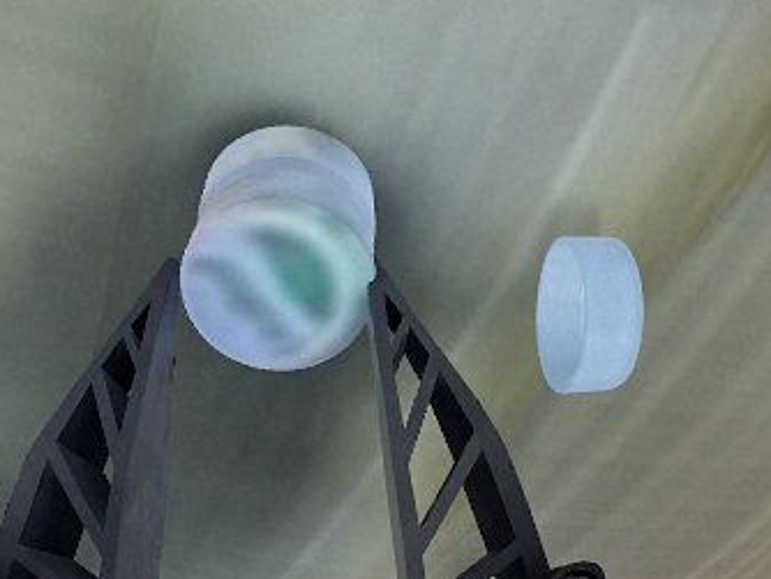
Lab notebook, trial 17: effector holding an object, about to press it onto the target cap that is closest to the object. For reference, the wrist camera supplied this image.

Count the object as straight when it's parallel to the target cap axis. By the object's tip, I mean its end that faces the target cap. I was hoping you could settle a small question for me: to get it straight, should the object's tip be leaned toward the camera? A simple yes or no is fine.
Yes
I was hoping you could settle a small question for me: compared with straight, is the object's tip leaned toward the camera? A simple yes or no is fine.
No
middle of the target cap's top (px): (285,235)
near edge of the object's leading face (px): (291,168)
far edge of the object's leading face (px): (274,331)
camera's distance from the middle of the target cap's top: 13.8 cm
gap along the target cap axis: 6.5 mm
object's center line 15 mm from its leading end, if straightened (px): (277,307)
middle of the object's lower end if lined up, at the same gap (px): (283,255)
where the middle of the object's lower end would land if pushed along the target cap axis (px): (284,233)
